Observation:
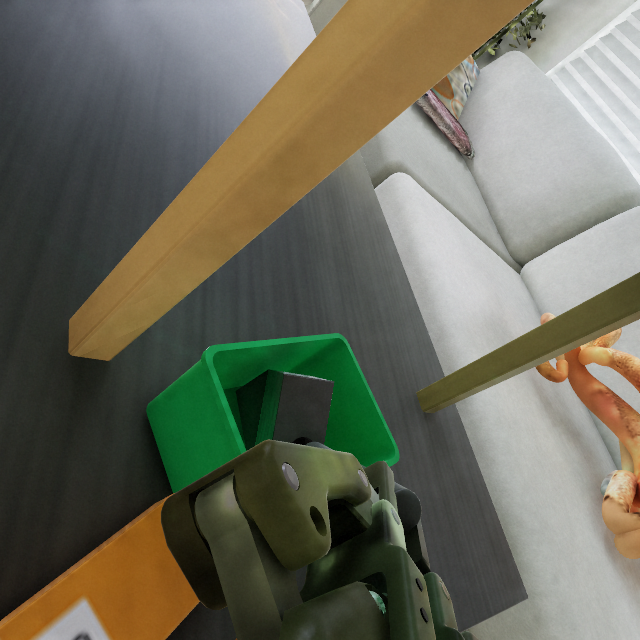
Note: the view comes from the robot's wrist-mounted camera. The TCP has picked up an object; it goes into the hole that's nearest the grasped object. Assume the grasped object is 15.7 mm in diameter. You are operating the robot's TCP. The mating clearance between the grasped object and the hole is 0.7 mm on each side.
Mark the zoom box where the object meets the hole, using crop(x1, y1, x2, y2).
crop(260, 390, 360, 490)
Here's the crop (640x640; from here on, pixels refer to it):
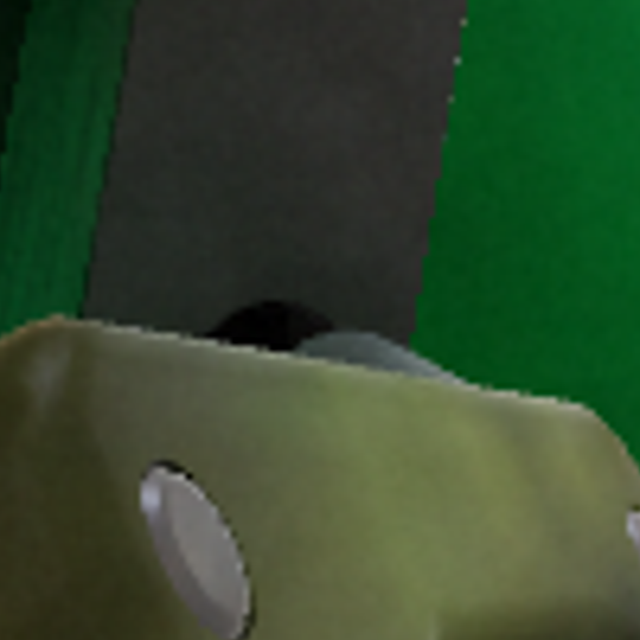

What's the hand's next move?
Move the object 1.4 mm right and 3.4 mm down in the image. Then slide it straight in.
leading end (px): (336, 418)
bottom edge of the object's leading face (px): (337, 511)
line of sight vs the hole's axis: 20°
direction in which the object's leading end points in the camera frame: [-0.32, 0.08, 0.94]
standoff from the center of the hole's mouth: 26.5 mm
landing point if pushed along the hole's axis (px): (257, 356)
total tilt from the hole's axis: 2°
